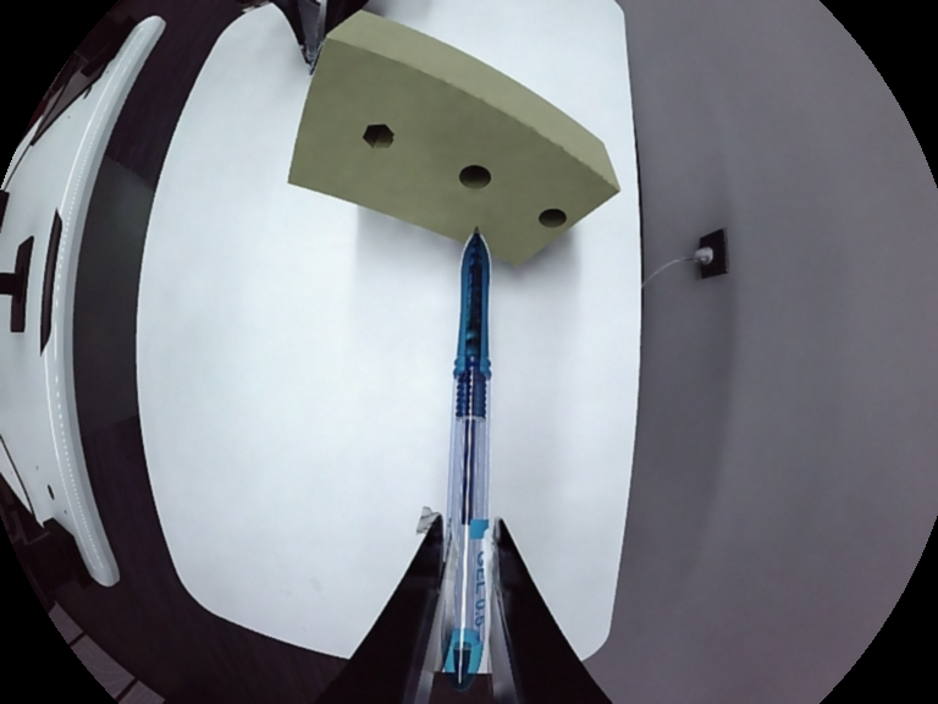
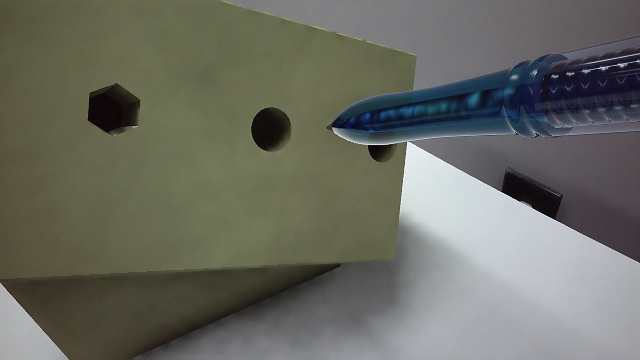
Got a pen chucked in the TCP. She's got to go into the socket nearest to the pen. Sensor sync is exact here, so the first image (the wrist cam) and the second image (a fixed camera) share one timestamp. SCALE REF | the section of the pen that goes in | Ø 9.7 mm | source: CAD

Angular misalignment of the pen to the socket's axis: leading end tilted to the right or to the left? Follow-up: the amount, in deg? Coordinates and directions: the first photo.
Left, 1°
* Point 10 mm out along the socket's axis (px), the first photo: (474, 193)
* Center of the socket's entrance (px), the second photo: (272, 129)
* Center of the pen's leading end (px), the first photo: (476, 226)
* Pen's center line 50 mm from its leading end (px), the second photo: (515, 101)
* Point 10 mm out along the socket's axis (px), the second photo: (287, 129)
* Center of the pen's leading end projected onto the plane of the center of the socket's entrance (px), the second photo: (276, 128)
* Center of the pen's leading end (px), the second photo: (327, 127)
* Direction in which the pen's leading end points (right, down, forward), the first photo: [0.03, -0.90, 0.43]
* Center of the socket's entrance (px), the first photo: (475, 177)
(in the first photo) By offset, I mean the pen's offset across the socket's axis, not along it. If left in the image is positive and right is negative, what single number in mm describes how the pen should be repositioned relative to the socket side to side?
+1.6 mm
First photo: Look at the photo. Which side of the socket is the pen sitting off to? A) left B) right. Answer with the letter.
B
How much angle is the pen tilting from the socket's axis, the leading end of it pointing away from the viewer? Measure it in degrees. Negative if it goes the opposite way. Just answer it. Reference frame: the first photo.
+4
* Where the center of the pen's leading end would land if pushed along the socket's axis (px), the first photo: (479, 177)
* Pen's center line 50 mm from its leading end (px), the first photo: (472, 356)
